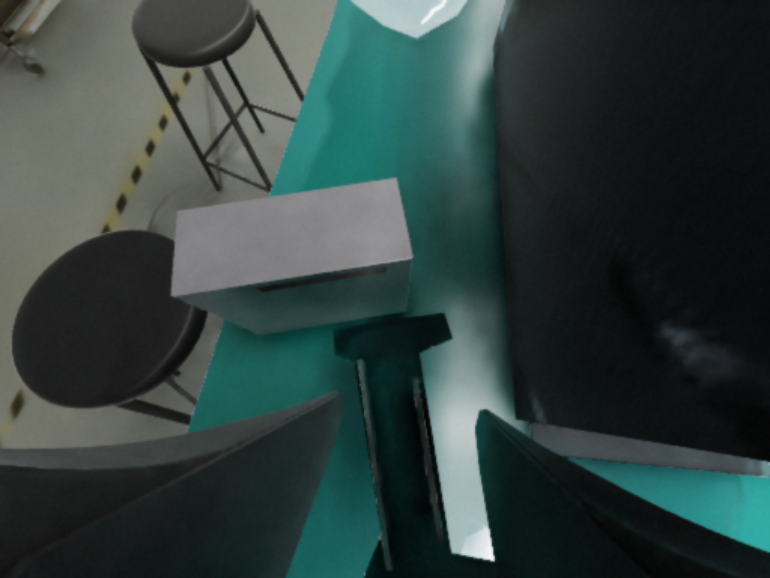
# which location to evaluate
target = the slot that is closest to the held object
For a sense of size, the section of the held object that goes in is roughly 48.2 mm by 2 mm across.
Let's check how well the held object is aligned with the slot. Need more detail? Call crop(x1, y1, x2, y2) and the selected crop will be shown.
crop(150, 98, 630, 578)
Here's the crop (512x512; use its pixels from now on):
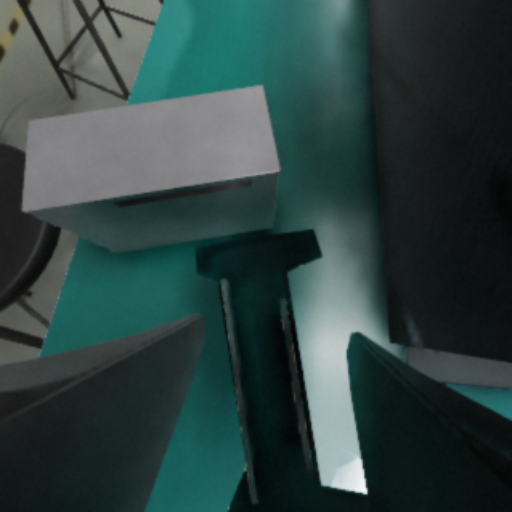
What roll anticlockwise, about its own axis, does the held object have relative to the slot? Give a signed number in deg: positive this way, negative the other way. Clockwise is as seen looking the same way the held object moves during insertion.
2
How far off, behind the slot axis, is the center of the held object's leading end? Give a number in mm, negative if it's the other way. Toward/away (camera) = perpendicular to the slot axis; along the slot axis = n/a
10
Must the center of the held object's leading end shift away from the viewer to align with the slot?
No
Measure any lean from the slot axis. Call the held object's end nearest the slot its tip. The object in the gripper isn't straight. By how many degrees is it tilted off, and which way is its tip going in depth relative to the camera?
6°, tip away from the camera
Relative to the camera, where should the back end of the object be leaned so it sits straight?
Away from the camera
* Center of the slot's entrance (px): x=184, y=193
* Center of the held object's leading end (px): x=253, y=236
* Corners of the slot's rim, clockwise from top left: x=112, y=202, x=251, y=180, x=252, y=186, x=119, y=207
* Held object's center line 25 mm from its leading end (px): x=264, y=300
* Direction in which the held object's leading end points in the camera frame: [-0.15, -0.89, 0.43]
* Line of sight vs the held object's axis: 71°
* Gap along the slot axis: 18 mm
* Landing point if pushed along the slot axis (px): x=247, y=195
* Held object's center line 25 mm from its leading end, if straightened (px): x=264, y=301
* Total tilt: 6°
